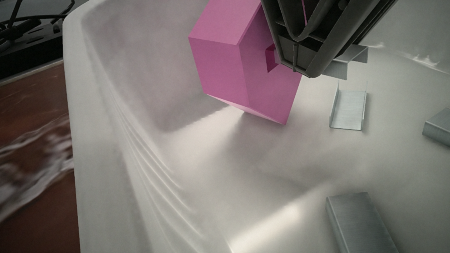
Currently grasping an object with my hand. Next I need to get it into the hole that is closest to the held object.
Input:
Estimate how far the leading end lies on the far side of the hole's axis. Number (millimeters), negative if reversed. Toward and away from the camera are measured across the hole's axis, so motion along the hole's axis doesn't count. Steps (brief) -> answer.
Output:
Leading end at (285, 48), hole at (278, 52)
Gap along the axis ≈ 0.9 mm
Pushed straight in, it lands at (283, 48)
Its miss has a component of 3.6 px away from the camera
Scale that way ≈ 1.41 px/mm
Offset = 3.6 / 1.41 = 2.6 mm
Answer: 2.6
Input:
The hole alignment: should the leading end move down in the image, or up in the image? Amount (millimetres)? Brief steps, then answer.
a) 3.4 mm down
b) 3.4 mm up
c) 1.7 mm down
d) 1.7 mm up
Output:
Leading end at (285, 48), hole at (278, 52)
Gap along the axis ≈ 0.9 mm
Pushed straight in, it lands at (283, 48)
Its miss has a component of 4.5 px up in the image
Scale that way ≈ 2.72 px/mm
Offset = 4.5 / 2.72 = 1.7 mm
Answer: c
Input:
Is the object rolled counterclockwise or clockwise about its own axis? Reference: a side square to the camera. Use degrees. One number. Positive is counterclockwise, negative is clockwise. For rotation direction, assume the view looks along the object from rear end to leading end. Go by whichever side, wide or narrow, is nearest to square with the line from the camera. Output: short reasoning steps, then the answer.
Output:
Across its leading end, its midline runs from (284, 40) to (286, 55)
Square to the camera, that would run from (287, 40) to (283, 56)
So it's rolled about 30° counterclockwise
Answer: 30
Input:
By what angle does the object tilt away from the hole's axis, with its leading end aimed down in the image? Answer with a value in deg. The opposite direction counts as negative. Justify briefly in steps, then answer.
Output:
Leading end at (285, 48)
20 mm back along its center line: (332, 57)
If it were straight, that would be at (335, 56)
The difference has a component of 1.9 px down in the image
At about 3.08 px/mm, that's 1.9 / 3.08 = 0.6 mm
Its rear end leans asin(0.6 / 20) = 2° that way, so its leading end points up in the image
Answer: -2
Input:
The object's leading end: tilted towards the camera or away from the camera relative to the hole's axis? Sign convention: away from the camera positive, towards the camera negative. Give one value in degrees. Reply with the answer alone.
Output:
5
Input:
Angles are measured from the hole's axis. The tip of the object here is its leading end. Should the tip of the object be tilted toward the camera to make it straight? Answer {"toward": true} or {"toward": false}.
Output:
{"toward": true}
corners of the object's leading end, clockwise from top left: (273, 47), (295, 34), (296, 49), (275, 63)
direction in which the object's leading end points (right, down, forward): [-0.66, -0.33, 0.68]
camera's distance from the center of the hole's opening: 11.9 cm
